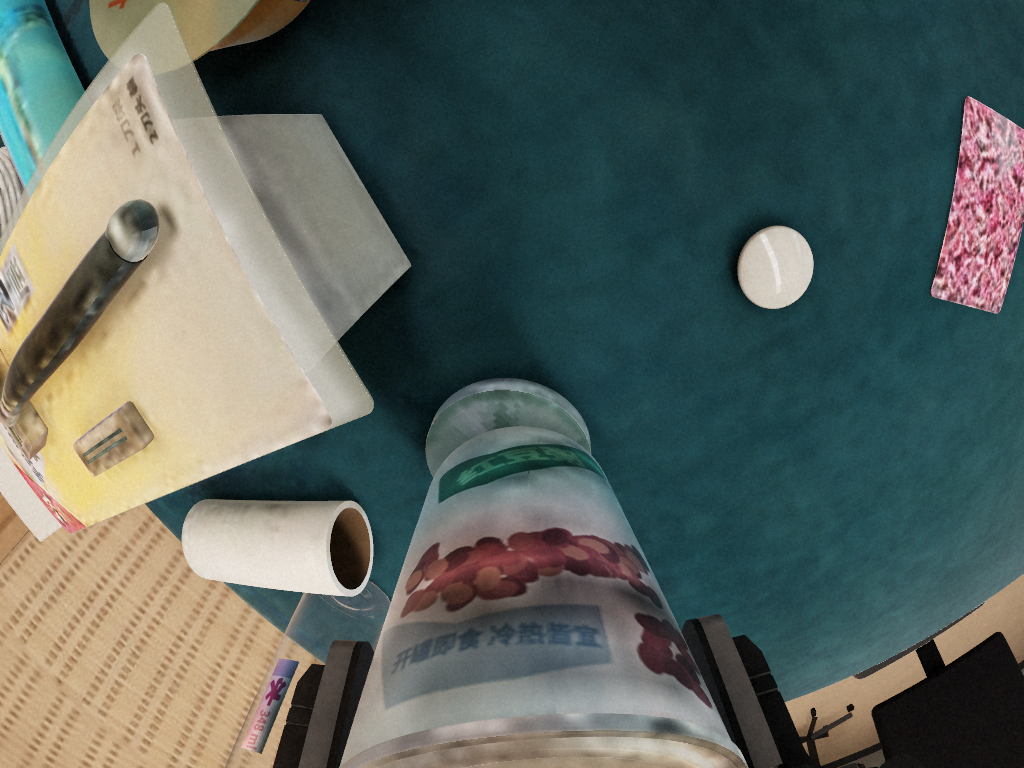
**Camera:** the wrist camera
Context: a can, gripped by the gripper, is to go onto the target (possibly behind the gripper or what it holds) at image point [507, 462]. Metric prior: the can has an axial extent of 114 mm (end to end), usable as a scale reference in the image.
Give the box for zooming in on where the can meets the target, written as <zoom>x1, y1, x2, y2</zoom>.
<zoom>240, 198, 810, 768</zoom>
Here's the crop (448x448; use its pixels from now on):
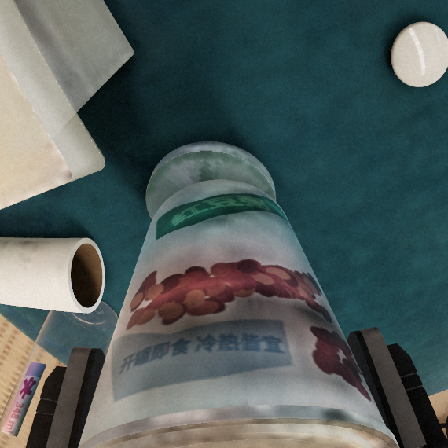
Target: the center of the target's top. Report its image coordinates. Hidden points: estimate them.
[210, 207]
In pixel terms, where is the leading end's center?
[219, 249]
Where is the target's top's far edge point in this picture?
[205, 253]
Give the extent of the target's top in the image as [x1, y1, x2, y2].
[145, 150, 276, 254]
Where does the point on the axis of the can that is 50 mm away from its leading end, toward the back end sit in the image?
[225, 320]
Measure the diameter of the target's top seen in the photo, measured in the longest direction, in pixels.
131 px
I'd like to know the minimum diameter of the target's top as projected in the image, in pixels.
102 px
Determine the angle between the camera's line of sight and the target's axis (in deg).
39°
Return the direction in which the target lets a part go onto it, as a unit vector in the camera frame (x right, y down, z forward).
[0.08, -0.49, 0.87]
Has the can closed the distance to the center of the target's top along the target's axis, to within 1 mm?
No
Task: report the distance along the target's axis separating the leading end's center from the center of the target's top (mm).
30 mm
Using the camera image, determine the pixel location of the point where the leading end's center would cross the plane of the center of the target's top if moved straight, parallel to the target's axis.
[224, 207]
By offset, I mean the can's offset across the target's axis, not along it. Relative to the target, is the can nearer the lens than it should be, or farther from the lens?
Nearer
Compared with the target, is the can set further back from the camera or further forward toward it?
Further forward
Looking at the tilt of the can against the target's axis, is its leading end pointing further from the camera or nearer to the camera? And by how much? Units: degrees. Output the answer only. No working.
Further, 18°
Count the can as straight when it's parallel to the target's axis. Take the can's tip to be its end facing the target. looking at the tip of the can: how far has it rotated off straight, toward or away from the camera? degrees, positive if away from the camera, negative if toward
+18°
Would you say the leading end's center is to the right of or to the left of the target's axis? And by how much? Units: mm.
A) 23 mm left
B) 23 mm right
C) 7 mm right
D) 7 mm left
C
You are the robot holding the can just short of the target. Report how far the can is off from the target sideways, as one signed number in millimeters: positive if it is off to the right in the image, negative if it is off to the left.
+7 mm
